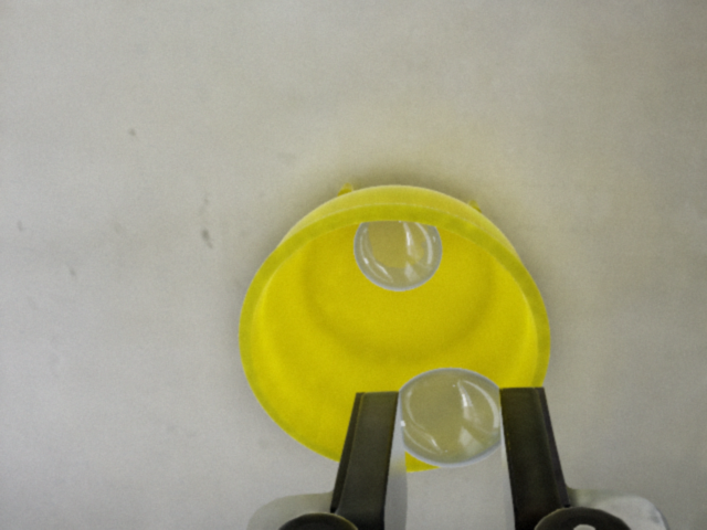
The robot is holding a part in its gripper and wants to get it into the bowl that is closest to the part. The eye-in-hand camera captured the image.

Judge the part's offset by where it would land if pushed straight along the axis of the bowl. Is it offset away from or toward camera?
Toward
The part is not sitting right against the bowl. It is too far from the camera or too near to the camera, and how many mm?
Too near to the camera, by 0.7 mm.
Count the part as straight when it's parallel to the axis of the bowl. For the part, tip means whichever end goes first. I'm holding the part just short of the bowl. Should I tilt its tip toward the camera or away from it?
Away from the camera.
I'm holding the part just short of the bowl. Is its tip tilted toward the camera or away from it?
Toward the camera.
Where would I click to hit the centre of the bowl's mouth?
(391, 352)
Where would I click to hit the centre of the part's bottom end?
(449, 404)
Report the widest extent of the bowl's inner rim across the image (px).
286
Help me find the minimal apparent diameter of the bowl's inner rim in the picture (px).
242
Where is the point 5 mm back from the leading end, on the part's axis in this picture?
(450, 425)
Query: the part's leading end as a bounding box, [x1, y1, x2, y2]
[394, 361, 505, 444]
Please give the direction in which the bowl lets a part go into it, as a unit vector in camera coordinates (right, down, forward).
[0.09, -0.46, 0.88]
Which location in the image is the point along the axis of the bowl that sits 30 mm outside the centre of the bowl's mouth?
(382, 457)
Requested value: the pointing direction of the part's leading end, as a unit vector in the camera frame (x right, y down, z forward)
[0.08, -0.56, 0.83]
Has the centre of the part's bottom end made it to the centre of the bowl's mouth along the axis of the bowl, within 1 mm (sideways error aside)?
no
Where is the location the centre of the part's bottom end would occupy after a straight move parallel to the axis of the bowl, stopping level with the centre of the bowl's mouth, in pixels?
(448, 351)
